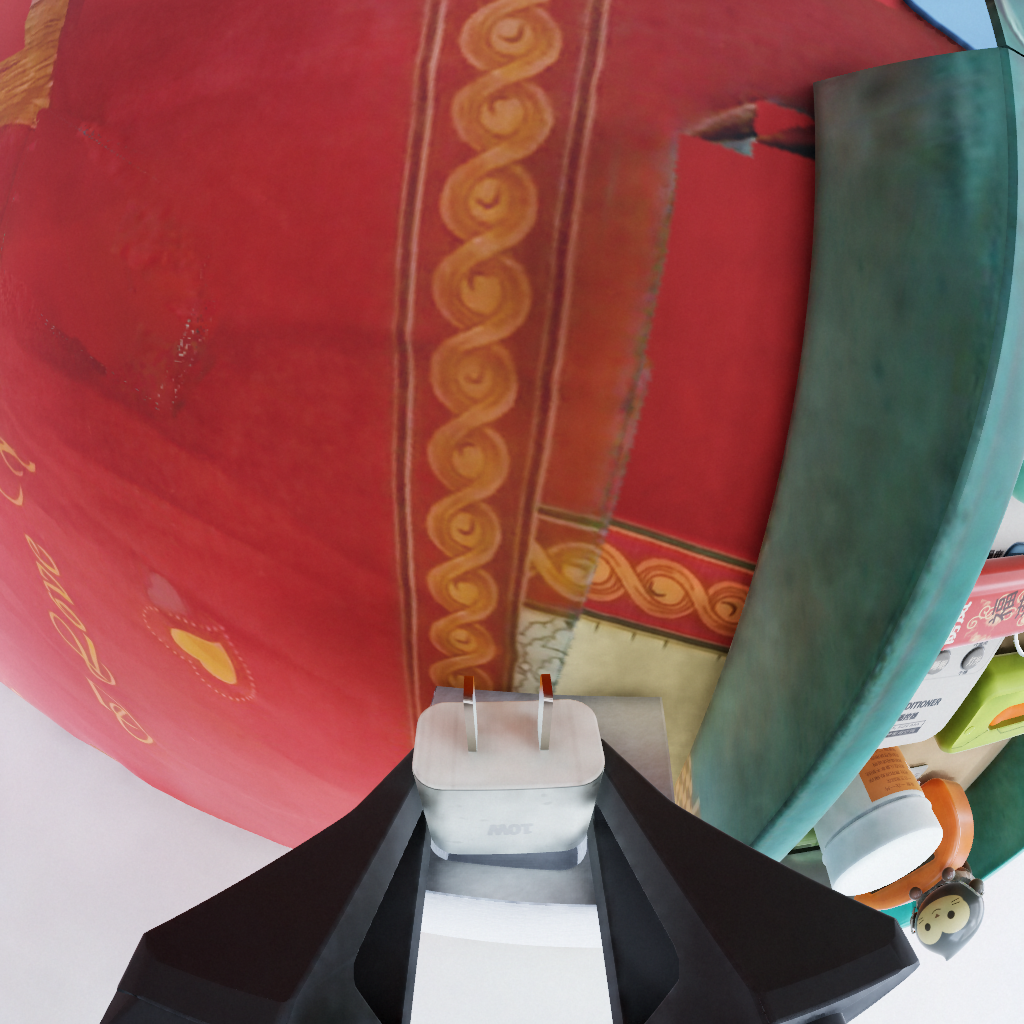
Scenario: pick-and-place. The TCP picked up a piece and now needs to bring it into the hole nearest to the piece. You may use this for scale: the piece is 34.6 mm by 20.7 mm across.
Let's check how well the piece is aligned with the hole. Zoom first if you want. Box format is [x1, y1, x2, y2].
[370, 650, 650, 930]
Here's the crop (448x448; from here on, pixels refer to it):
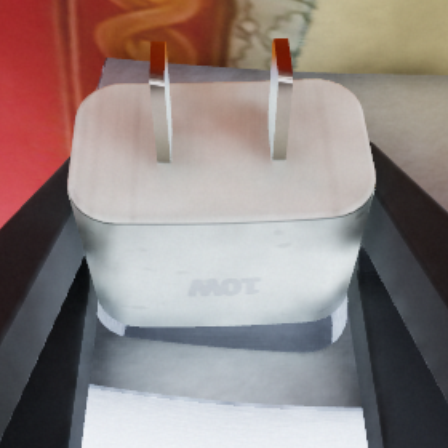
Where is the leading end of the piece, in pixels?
(221, 265)
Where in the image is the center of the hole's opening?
(223, 280)
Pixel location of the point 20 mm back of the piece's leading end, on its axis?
(221, 194)
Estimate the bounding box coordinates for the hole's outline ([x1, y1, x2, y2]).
[95, 211, 347, 352]
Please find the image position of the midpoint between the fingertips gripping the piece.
(220, 184)
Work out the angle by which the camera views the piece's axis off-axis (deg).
27
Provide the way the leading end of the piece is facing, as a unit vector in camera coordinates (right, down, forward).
[0.00, 0.88, 0.47]
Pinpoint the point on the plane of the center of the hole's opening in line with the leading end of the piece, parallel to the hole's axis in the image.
(221, 271)
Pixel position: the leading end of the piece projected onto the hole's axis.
(222, 275)
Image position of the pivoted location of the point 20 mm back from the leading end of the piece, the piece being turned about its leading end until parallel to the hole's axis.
(217, 197)
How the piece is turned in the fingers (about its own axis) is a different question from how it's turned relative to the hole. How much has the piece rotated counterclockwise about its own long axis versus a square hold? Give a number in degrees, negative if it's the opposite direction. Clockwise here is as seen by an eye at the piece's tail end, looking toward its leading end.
1
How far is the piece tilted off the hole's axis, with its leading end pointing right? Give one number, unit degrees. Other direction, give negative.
-1
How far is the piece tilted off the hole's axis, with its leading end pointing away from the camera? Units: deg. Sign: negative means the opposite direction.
-1
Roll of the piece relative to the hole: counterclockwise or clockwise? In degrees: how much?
8 degrees counterclockwise
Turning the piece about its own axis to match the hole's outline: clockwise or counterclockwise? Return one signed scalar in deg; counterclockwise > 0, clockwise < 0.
-8
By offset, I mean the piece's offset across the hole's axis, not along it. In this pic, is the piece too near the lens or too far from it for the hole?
Too far
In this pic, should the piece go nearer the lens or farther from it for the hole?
Nearer
